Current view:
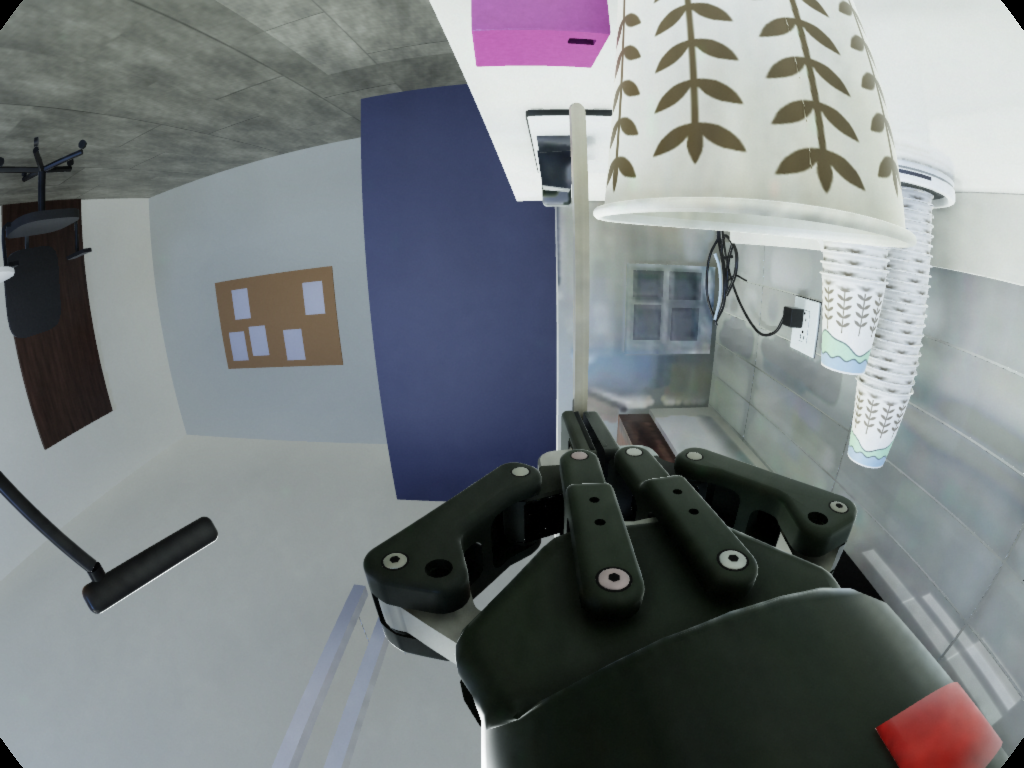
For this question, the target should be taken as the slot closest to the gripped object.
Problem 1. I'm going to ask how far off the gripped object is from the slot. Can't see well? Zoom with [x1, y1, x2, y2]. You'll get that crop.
[500, 10, 680, 190]
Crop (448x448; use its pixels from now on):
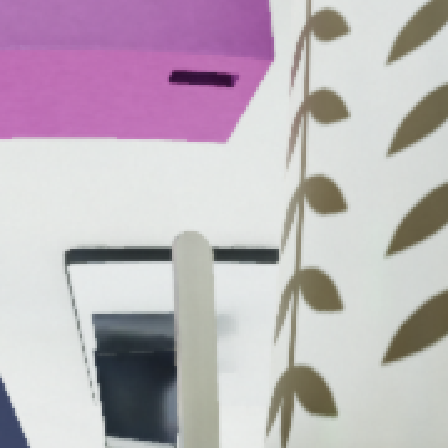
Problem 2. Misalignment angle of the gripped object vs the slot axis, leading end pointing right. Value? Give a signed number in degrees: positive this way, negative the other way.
0
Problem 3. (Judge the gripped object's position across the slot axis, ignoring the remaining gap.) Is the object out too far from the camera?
Yes
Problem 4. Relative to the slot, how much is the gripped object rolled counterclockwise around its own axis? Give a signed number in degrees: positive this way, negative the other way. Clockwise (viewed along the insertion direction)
-26
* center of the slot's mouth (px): (203, 78)
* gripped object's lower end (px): (191, 231)
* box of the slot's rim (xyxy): [167, 69, 240, 87]
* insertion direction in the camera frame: [-0.03, -0.95, -0.32]
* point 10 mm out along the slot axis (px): (207, 134)
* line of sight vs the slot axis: 63°
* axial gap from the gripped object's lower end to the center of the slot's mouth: 26 mm
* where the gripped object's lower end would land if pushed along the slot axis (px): (182, 84)
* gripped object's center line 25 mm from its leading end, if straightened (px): (198, 390)
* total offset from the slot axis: 4 mm
